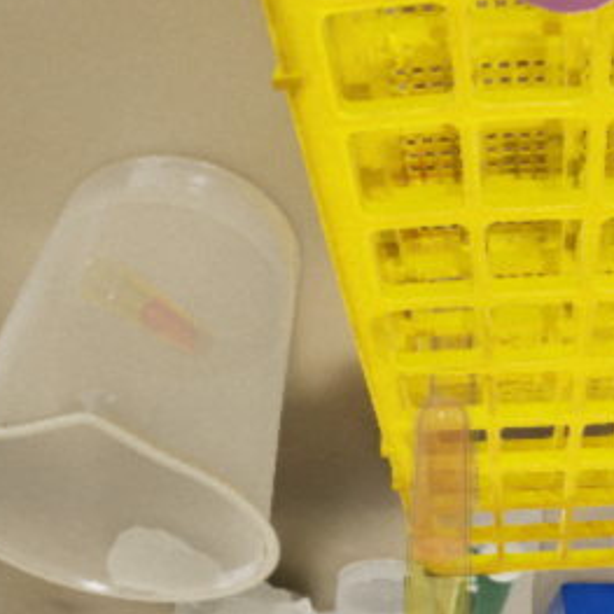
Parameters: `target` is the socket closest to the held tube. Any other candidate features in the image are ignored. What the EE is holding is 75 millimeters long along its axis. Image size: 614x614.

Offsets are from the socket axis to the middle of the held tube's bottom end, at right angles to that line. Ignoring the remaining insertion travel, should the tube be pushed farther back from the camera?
Yes.
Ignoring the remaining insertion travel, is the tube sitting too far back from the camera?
No.
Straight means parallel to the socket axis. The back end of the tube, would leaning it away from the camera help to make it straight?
Yes
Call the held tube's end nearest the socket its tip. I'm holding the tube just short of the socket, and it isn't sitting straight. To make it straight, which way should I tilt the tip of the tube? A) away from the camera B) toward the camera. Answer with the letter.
B
